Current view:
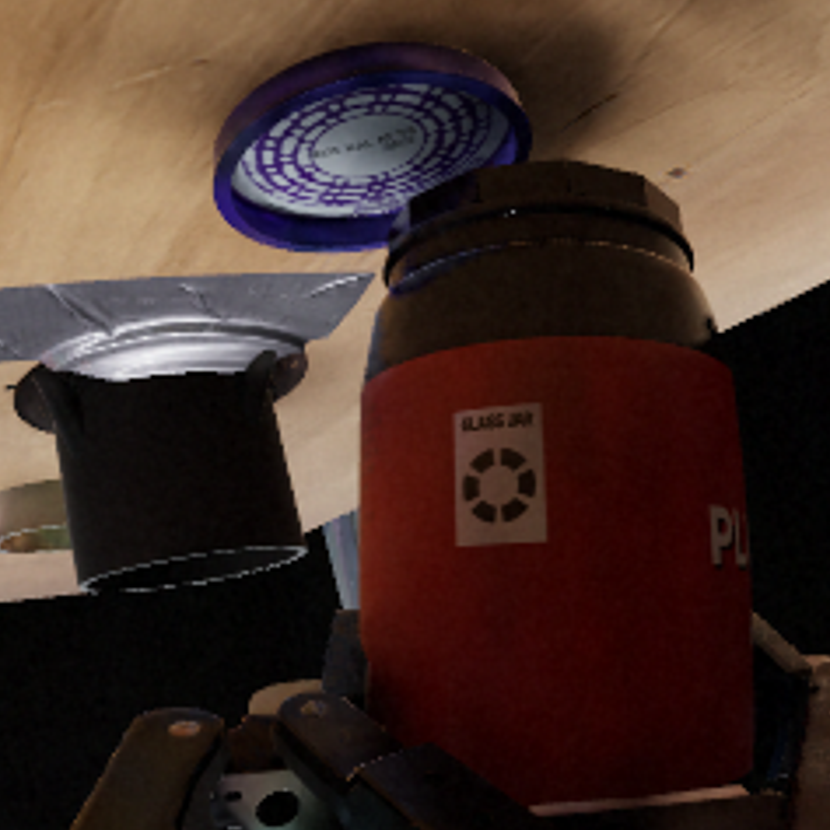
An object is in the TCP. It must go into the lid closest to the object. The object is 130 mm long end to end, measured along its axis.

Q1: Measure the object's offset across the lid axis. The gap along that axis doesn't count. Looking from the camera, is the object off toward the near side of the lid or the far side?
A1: Far side
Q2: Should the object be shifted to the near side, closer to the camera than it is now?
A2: Yes
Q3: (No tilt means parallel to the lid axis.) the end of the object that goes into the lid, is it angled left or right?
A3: right
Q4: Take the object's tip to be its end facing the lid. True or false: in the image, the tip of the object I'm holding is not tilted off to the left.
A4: True
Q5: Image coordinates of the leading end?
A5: (534, 231)
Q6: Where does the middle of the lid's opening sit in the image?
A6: (374, 175)
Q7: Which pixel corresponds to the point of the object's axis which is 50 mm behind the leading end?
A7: (550, 473)
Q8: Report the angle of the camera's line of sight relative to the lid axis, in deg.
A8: 58.5°
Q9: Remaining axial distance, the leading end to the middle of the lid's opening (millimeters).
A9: 18.5 mm
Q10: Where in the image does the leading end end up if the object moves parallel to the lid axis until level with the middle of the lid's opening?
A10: (511, 157)
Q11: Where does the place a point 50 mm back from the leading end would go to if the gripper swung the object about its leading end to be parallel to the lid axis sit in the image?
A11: (600, 467)
